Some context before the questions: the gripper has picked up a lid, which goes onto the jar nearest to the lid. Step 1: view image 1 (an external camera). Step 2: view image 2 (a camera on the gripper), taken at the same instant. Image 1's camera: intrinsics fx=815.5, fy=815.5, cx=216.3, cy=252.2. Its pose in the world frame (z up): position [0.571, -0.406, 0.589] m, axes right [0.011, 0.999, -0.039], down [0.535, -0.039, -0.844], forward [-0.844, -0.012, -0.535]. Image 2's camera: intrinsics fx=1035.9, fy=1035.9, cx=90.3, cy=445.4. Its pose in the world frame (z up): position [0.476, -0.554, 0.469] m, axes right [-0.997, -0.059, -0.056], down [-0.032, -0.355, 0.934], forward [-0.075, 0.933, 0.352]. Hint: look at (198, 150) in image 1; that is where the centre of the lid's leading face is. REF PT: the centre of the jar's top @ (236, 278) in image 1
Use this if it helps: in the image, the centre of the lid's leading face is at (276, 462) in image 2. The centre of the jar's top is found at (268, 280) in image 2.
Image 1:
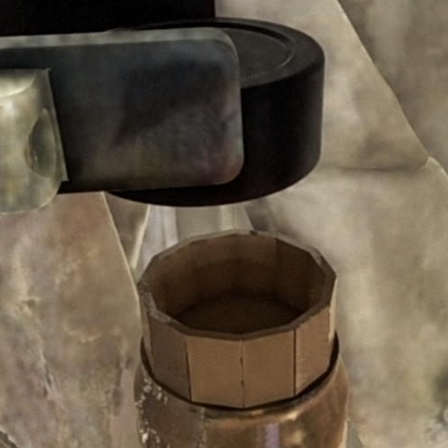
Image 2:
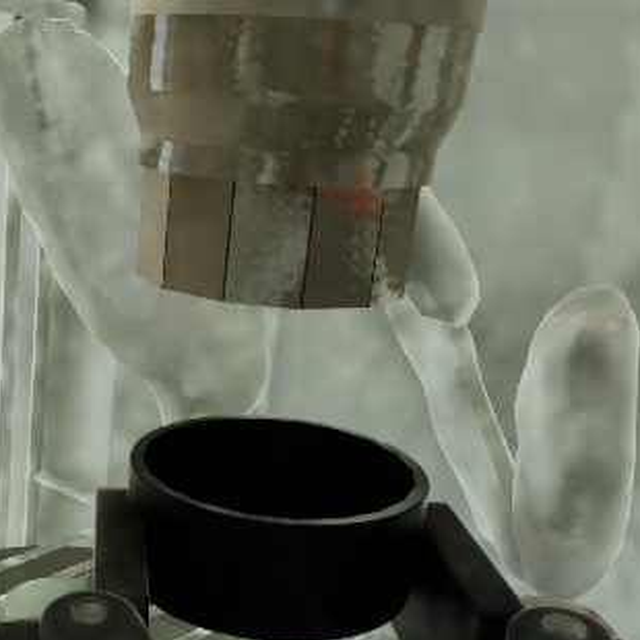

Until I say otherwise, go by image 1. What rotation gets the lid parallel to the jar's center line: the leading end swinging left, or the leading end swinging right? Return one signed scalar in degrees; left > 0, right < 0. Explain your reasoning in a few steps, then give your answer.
Leading end at (198, 150)
10 mm back along its center line: (195, 98)
If it were straight, that would be at (195, 98)
The difference has a component of 0.4 px right
At about 5.69 px/mm, that's 0.4 / 5.69 = 0.1 mm
Its back end leans asin(0.1 / 10) = 1° that way, so its leading end points left
=> -1
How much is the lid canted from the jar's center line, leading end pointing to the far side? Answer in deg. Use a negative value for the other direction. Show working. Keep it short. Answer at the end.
Leading end at (198, 150)
10 mm back along its center line: (195, 98)
If it were straight, that would be at (195, 98)
The difference has a component of 0.5 px to the far side
At about 2.14 px/mm, that's 0.5 / 2.14 = 0.2 mm
Its back end leans asin(0.2 / 10) = 1° that way, so its leading end points to the near side
=> -1
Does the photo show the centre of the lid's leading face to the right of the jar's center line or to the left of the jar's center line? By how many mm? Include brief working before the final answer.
Leading end at (198, 150), jar at (236, 278)
Gap along the axis ≈ 26.4 mm
Pushed straight on, it lands at (205, 271)
Its miss has a component of 31.3 px left
Scale that way ≈ 5.05 px/mm
Offset = 31.3 / 5.05 = 6.2 mm
=> 6.2 mm left
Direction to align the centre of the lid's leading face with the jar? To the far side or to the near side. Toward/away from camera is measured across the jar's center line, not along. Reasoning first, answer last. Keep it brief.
Image 1: leading end at (198, 150), jar at (236, 278)
Image 2: leading end at (276, 462), jar at (268, 280)
Let g be the gap along the axis, d the offset away from image 1's camera, and s the offset to the right in image 1
s ≈ -6.2 mm
In image 1 it looks 23.5 mm out along the axis: 0.83 g + 0.56 d + 0.01 s = 23.5
In image 2 it looks 4.4 mm across the axis (right is positive): 0.97 d - 0.23 s = 4.4
Solving: g = 26.3 mm, d = 3.1 mm
=> Near side
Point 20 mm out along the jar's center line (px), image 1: (233, 188)
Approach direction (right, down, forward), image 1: [0.04, 0.84, 0.54]
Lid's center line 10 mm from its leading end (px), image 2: (270, 522)
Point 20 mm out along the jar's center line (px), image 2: (253, 408)
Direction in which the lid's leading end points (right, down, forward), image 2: [0.03, -0.93, -0.36]
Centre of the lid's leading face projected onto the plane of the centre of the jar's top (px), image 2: (298, 290)
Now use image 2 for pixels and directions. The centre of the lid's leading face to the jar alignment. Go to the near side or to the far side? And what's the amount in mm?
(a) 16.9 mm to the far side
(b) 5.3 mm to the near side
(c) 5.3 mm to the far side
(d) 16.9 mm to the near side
c
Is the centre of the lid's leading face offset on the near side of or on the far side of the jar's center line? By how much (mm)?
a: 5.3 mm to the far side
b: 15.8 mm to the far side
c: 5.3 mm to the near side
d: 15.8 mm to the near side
c
